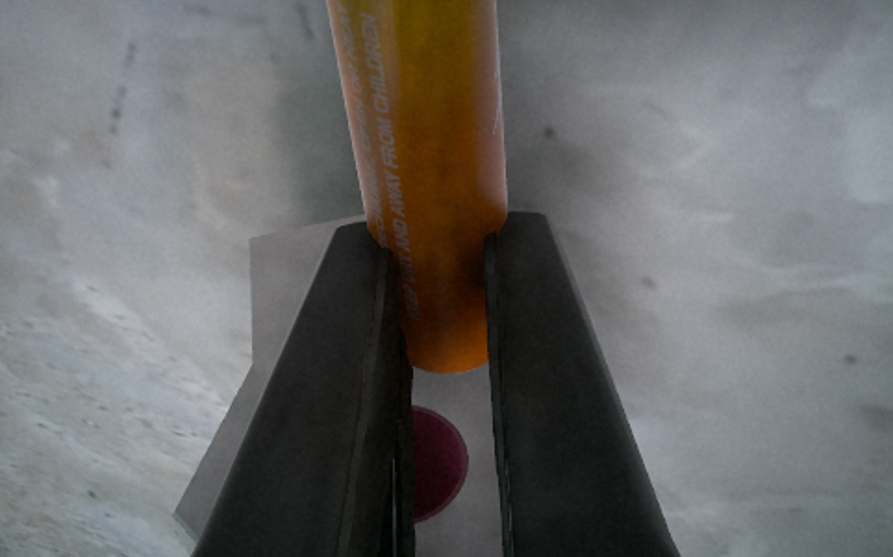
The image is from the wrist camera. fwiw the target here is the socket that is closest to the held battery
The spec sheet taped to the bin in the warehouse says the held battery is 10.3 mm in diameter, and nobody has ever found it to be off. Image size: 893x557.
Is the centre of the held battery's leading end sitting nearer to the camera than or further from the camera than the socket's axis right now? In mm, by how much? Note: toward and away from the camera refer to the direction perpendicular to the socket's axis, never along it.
3.4 mm further
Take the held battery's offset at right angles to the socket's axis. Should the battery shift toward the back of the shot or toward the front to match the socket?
Toward the front
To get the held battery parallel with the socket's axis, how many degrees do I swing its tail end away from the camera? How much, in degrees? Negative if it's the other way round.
5
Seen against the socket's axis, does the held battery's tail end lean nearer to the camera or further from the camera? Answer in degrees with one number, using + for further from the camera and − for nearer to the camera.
-5
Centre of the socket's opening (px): (394, 463)
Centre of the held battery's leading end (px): (451, 332)
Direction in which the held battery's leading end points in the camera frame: [0.10, 0.63, 0.77]
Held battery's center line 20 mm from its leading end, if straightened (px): (428, 151)
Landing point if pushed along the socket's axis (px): (462, 420)
